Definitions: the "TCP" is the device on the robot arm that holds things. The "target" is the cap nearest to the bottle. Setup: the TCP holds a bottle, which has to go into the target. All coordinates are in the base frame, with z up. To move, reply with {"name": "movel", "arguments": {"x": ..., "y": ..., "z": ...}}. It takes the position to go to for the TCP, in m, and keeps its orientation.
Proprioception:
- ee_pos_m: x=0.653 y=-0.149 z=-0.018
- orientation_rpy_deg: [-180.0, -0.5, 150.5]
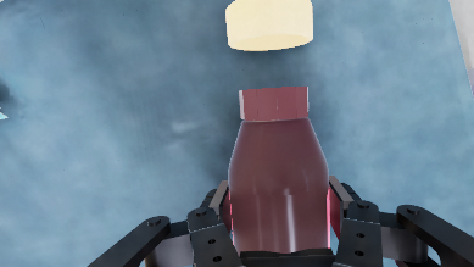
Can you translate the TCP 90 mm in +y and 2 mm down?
{"name": "movel", "arguments": {"x": 0.653, "y": -0.059, "z": -0.020}}
